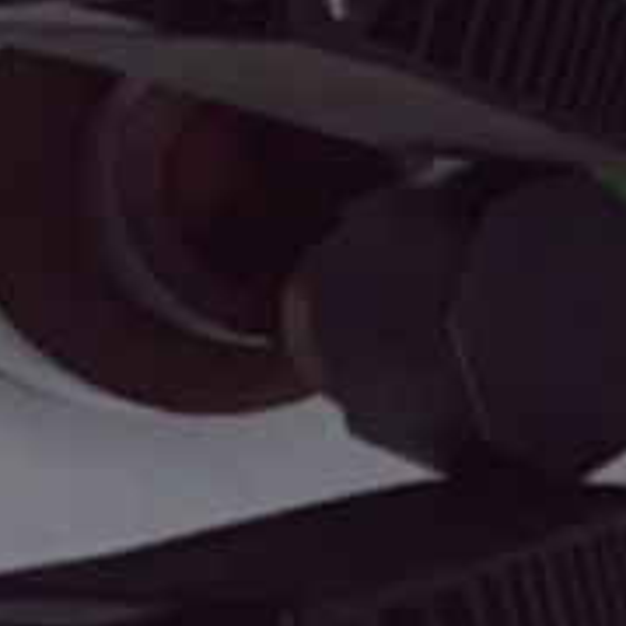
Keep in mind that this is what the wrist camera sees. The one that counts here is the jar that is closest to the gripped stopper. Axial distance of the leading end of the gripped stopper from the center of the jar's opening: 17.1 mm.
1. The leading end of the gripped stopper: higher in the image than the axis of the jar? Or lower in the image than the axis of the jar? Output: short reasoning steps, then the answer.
Leading end at [362, 319], jar at [290, 191]
Gap along the axis ≈ 17.1 mm
Pushed straight in, it lands at [292, 319]
Its miss has a component of 128.2 px down in the image
Scale that way ≈ 9.01 px/mm
Offset = 128.2 / 9.01 = 14.2 mm
So: Lower
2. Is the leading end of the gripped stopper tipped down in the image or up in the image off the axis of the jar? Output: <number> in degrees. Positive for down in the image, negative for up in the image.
-3
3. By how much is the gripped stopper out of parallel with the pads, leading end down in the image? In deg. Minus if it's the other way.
0
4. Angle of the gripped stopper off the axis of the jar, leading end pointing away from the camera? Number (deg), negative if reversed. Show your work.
Leading end at [362, 319]
20 mm back along its center line: [508, 324]
If it were straight, that would be at [455, 320]
The difference has a component of 57.2 px farther from the camera
At about 9.71 px/mm, that's 57.2 / 9.71 = 5.9 mm
Its rear end leans asin(5.9 / 20) = 17° that way, so its leading end points closer to the camera
So: -17
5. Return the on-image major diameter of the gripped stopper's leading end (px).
190
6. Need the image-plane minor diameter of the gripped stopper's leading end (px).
161
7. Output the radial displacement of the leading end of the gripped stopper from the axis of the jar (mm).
14.3
